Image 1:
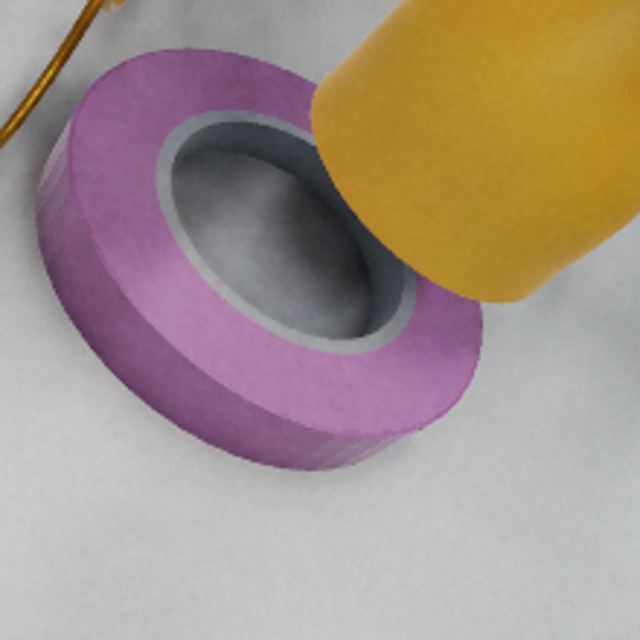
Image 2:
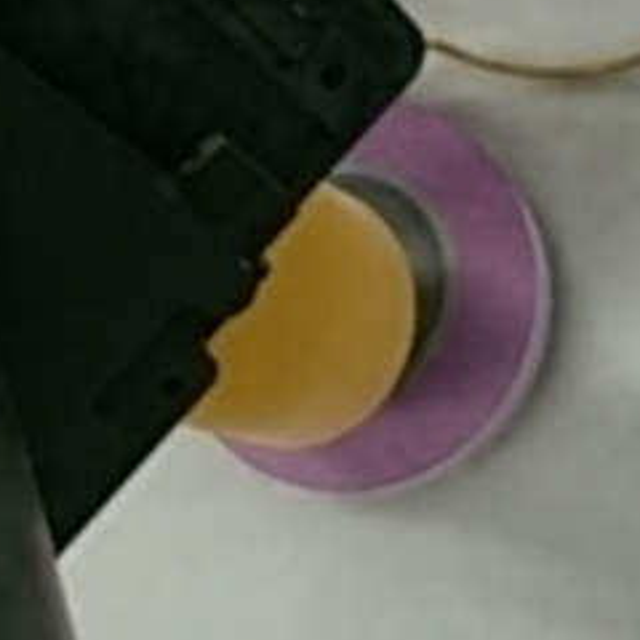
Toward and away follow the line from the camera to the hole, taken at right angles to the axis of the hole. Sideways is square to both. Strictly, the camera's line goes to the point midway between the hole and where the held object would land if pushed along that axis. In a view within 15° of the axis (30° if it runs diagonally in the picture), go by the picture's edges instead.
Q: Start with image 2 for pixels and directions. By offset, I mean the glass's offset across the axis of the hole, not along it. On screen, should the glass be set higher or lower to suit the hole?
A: higher

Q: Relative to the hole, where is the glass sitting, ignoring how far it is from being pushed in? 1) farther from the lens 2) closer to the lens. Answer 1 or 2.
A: 2
